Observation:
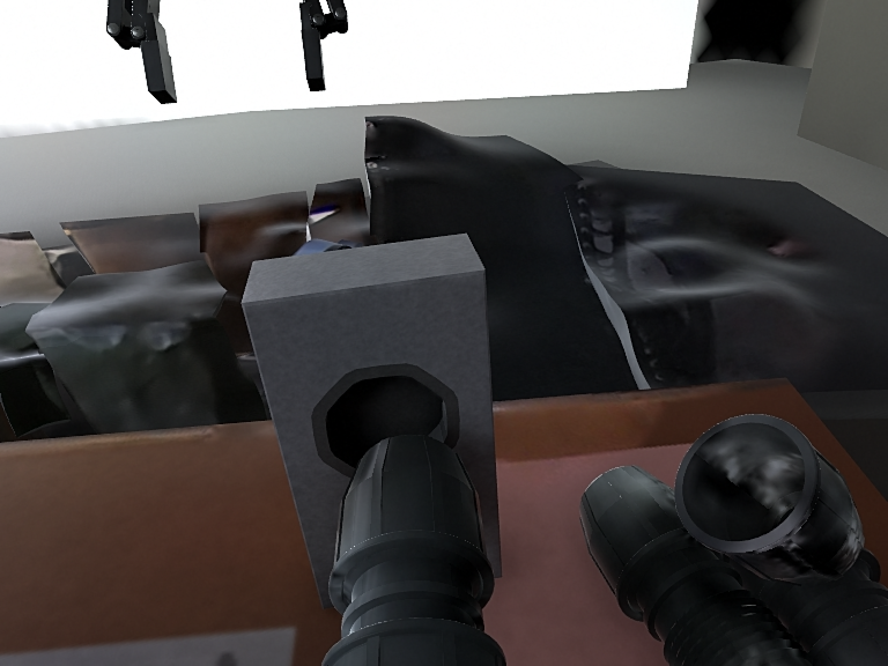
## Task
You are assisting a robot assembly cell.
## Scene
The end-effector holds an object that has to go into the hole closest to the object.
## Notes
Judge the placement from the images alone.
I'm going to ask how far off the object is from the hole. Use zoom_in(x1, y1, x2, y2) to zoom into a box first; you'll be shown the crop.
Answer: zoom_in(180, 236, 610, 666)
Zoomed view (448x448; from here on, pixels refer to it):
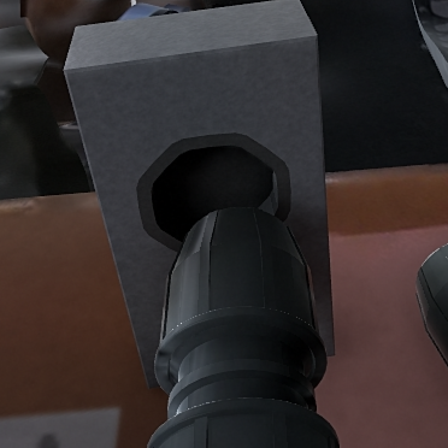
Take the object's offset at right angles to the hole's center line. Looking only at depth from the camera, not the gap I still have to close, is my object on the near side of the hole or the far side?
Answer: It's on the far side.
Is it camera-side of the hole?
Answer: No.
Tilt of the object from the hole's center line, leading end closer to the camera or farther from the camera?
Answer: closer
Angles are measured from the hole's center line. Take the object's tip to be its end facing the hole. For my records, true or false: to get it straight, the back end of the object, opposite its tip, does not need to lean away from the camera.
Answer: True
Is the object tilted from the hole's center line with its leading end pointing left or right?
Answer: right
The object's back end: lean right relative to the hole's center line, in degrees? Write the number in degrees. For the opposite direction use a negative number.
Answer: -5
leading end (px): [238, 242]
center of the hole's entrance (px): [215, 199]
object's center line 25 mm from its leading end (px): [240, 305]
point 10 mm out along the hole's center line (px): [218, 218]
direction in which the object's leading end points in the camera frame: [-0.06, -0.58, 0.82]
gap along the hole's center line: 9.5 mm
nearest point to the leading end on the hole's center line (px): [217, 217]
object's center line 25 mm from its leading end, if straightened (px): [247, 298]
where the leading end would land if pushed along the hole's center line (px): [236, 224]
